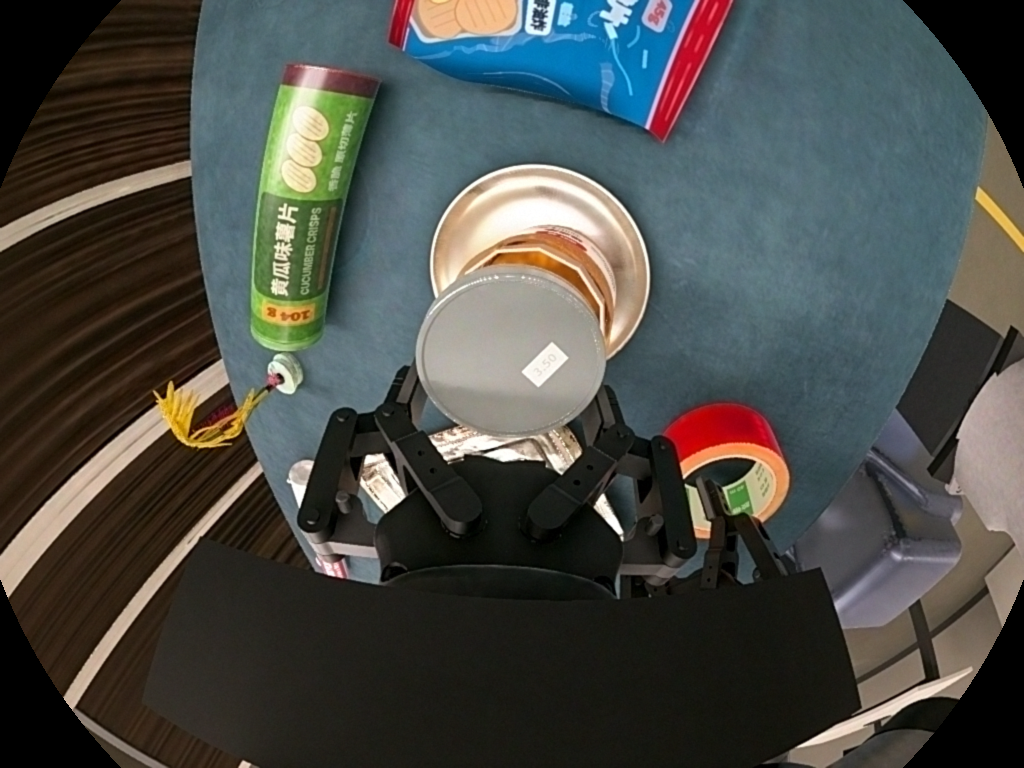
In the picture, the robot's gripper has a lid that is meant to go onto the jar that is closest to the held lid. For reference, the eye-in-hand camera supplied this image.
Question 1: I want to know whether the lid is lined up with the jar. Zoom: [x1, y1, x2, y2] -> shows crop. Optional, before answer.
[380, 160, 650, 430]
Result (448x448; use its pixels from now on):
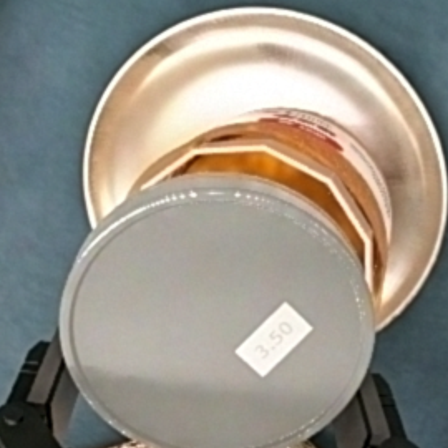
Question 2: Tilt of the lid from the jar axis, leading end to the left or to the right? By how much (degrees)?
14.9 deg left
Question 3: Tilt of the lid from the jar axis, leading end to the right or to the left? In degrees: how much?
14.9 deg left
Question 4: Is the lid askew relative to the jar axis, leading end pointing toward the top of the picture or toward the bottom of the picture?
Up
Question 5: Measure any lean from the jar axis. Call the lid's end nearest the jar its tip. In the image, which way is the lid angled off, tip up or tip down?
Tip up
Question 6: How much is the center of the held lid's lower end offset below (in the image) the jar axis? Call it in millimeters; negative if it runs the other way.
7.8
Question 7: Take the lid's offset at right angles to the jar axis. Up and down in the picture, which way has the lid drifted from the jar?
Down
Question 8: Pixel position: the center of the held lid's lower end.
(217, 319)
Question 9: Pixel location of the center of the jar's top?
(241, 274)
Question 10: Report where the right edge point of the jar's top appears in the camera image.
(373, 290)
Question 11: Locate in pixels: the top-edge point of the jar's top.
(243, 144)
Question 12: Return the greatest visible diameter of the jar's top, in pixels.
259
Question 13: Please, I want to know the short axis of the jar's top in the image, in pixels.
231
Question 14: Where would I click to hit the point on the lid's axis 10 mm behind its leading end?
(216, 337)
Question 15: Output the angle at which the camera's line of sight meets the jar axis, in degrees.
26.4
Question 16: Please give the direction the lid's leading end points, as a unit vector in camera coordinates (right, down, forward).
[0.01, -0.56, 0.83]
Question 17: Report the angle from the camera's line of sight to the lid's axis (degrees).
29.2
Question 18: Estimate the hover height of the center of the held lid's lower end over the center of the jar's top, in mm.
15.2
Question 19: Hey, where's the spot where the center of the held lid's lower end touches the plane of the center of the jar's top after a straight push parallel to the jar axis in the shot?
(231, 297)
